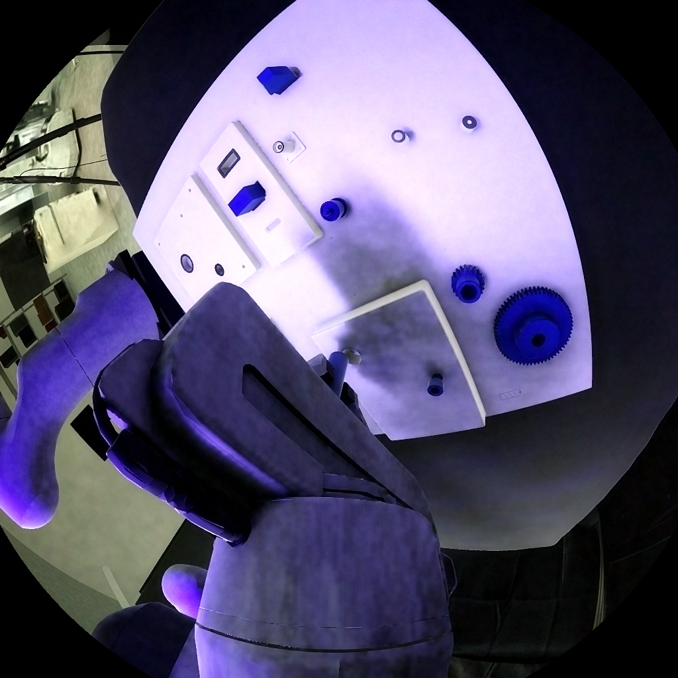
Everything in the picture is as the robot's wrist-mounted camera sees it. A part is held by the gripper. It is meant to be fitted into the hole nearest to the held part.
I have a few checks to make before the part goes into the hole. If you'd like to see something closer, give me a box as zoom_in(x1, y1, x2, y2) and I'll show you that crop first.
zoom_in(280, 310, 380, 410)
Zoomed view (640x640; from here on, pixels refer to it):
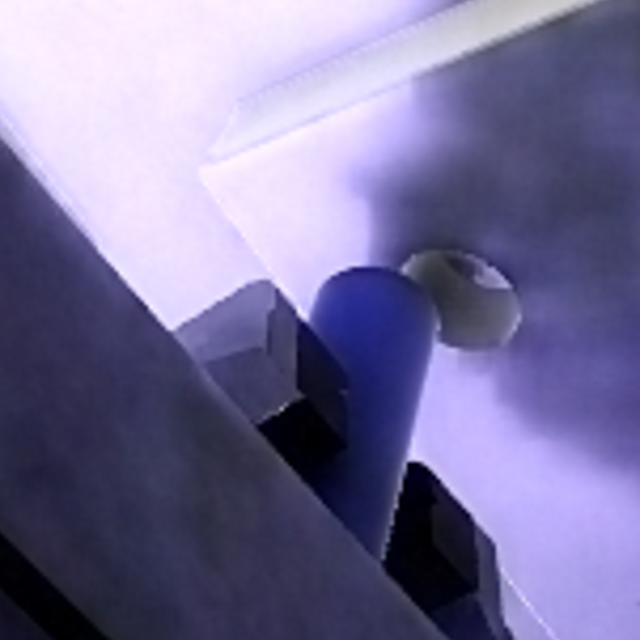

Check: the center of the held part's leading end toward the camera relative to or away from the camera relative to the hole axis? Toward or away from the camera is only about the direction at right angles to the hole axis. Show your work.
Leading end at [376, 314], hole at [457, 302]
Gap along the axis ≈ 11.3 mm
Pushed straight in, it lands at [406, 260]
Its miss has a component of 12.4 px toward the camera
Scale that way ≈ 5.49 px/mm
Offset = 12.4 / 5.49 = 2.3 mm
Answer: Toward

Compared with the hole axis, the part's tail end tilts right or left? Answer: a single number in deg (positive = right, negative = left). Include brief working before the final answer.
Leading end at [376, 314]
30 mm back along its center line: [327, 479]
If it were straight, that would be at [283, 479]
The difference has a component of 39.0 px right
At about 8.84 px/mm, that's 39.0 / 8.84 = 4.4 mm
Its tail end leans asin(4.4 / 30) = 8° that way, so its leading end points left
Answer: +8

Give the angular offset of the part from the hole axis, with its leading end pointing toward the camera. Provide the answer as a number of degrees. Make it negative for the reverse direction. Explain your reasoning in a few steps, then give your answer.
Leading end at [376, 314]
30 mm back along its center line: [327, 479]
If it were straight, that would be at [283, 479]
The difference has a component of 17.5 px toward the camera
At about 5.43 px/mm, that's 17.5 / 5.43 = 3.2 mm
Its tail end leans asin(3.2 / 30) = 6° that way, so its leading end points away from the camera
Answer: -6
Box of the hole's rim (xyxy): [397, 251, 518, 350]
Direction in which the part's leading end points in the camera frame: [0.18, -0.56, 0.81]
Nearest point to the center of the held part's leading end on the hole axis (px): [429, 357]
